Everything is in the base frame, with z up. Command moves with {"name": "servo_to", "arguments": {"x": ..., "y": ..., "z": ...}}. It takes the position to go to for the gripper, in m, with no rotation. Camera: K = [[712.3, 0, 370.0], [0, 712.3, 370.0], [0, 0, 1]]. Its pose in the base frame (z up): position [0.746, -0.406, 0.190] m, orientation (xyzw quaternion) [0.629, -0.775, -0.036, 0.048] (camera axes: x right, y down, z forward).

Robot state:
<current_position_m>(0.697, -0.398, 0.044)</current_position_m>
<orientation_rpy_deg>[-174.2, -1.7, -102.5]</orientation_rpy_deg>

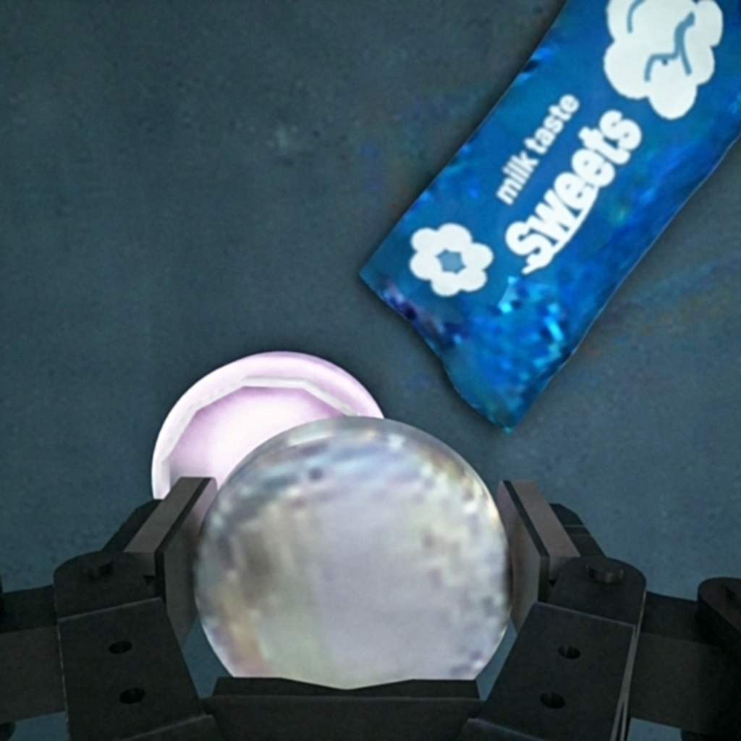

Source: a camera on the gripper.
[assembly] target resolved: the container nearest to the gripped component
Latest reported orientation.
[-174.2, -1.7, -102.5]

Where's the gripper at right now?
(0.697, -0.398, 0.044)

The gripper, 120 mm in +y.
{"name": "servo_to", "arguments": {"x": 0.697, "y": -0.278, "z": 0.044}}
